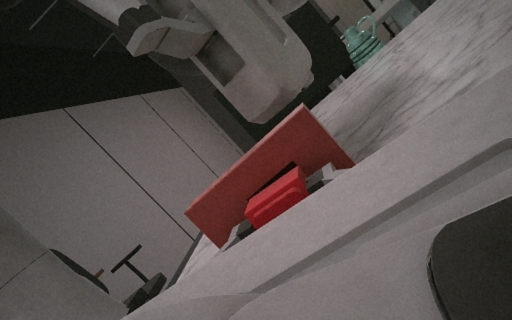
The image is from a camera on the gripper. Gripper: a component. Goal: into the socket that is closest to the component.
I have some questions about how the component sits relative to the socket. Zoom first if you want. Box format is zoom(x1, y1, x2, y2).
zoom(220, 130, 380, 290)
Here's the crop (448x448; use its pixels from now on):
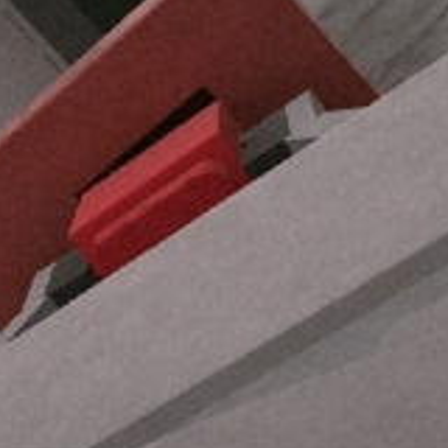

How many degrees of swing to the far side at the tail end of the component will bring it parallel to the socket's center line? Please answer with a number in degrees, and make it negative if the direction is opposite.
0

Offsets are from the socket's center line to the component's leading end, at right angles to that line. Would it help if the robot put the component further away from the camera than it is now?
No

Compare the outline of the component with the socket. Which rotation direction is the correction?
Counterclockwise

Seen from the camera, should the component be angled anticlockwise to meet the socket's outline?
Yes
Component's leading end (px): (200, 213)
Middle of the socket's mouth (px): (195, 203)
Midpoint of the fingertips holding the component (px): (196, 212)
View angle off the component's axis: 23 deg
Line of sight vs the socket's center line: 22 deg
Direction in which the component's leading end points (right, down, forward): [0.12, -0.26, 0.96]
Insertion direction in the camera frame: [0.11, -0.25, 0.96]
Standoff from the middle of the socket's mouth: 1 mm
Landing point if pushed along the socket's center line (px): (201, 211)
